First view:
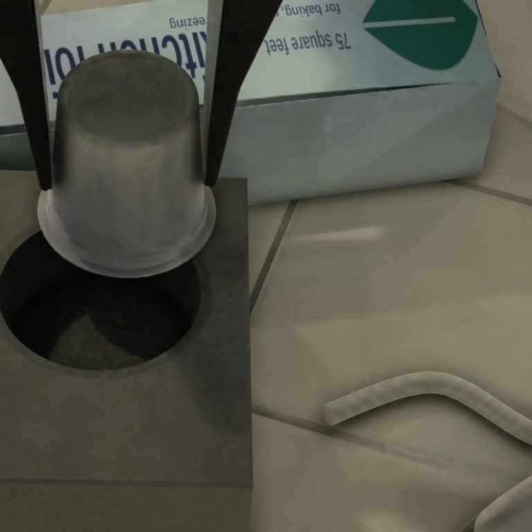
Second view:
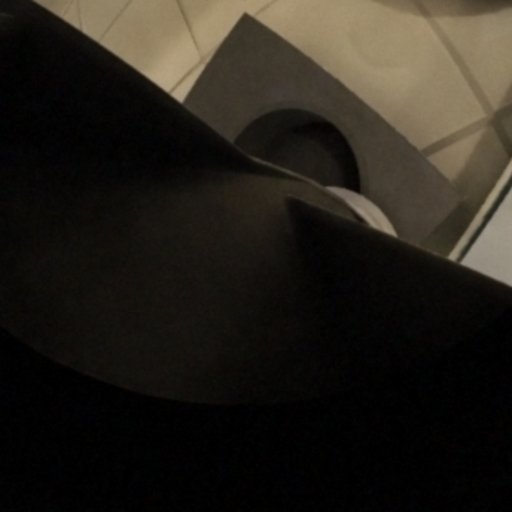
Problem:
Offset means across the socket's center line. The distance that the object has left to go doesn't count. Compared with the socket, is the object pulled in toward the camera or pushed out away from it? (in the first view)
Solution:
Pushed out

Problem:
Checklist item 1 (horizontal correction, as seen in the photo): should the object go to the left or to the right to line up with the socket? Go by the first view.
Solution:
Left

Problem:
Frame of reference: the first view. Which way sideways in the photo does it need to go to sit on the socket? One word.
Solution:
left

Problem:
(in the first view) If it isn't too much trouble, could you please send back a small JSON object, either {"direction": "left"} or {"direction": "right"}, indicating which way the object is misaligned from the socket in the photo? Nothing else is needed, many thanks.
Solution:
{"direction": "right"}
